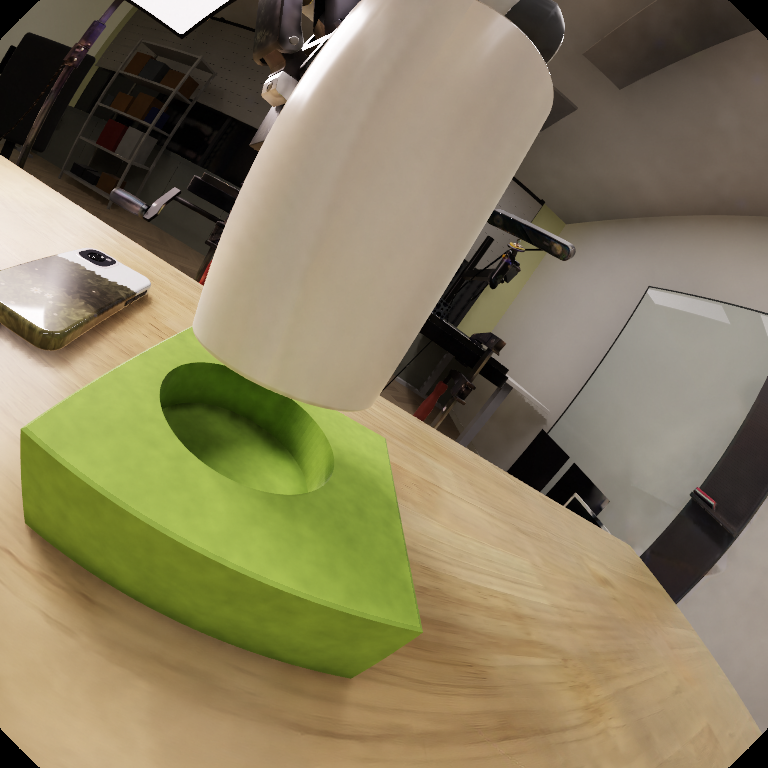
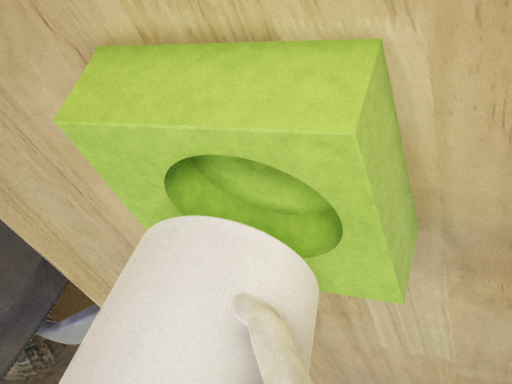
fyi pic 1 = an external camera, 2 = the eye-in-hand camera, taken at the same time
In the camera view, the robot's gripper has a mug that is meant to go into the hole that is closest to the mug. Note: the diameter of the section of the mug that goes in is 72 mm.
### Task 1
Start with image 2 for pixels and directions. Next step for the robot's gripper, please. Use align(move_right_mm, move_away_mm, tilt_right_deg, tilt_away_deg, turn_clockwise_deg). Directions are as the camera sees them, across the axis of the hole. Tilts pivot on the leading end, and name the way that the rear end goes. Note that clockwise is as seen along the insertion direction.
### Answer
align(0.3, 0.0, -1, 8, 0)
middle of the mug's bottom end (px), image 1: x=284, y=361
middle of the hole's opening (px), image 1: x=251, y=419
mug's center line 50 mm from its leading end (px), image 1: x=348, y=228
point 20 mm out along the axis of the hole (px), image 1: x=275, y=376
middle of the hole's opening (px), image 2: x=251, y=211
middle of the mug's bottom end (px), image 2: x=229, y=271
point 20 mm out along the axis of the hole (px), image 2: x=235, y=256
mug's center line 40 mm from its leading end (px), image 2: x=194, y=371
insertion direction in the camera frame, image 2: [0.30, -0.82, 0.49]
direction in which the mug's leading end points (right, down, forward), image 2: [0.26, -0.75, 0.61]
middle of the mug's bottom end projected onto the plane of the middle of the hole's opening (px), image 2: x=250, y=211
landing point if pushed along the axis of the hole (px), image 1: x=251, y=419
